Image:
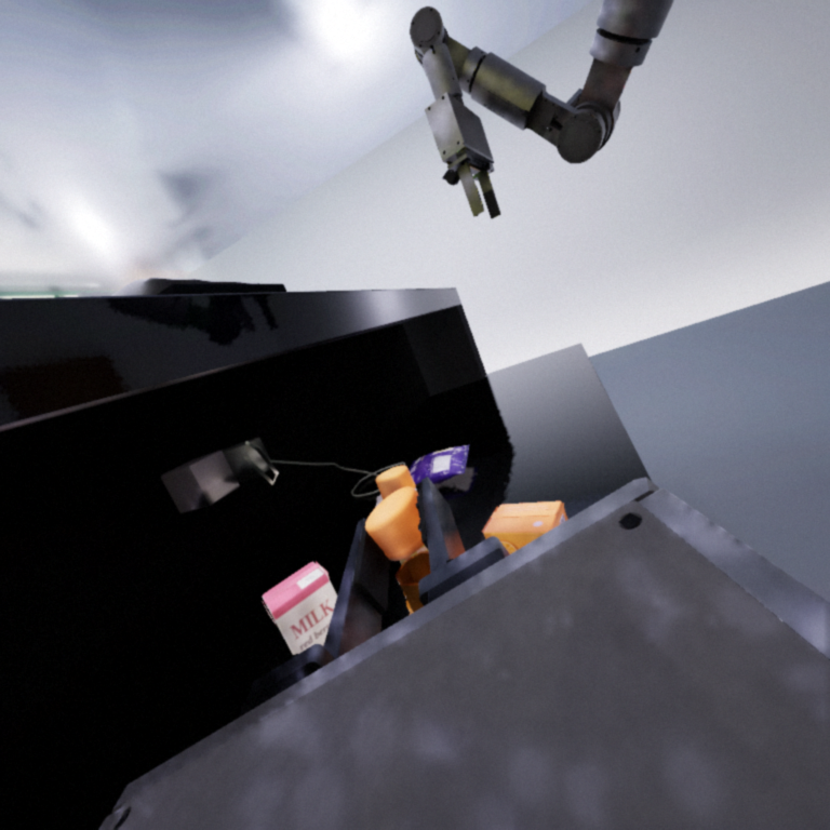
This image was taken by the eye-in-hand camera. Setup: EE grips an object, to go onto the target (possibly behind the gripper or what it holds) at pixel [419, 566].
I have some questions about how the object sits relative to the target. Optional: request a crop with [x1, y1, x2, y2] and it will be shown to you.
[310, 450, 470, 610]
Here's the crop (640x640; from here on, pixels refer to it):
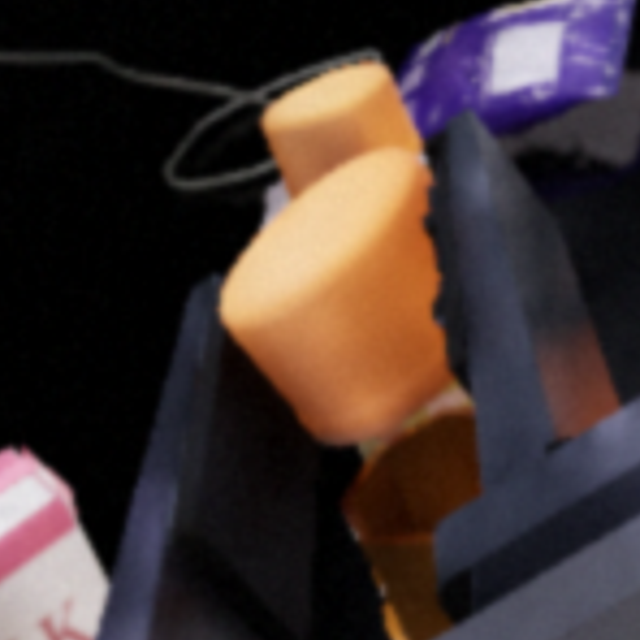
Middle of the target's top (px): (438, 469)
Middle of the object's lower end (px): (408, 343)
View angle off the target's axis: 59.1°
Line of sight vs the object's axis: 65.6°
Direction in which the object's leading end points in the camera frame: [0.60, 0.78, 0.19]
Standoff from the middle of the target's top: 13 mm
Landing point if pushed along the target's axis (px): (448, 435)
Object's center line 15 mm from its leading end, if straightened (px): (362, 237)

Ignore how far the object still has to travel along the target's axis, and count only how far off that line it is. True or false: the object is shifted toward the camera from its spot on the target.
False

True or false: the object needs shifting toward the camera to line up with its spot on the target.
True
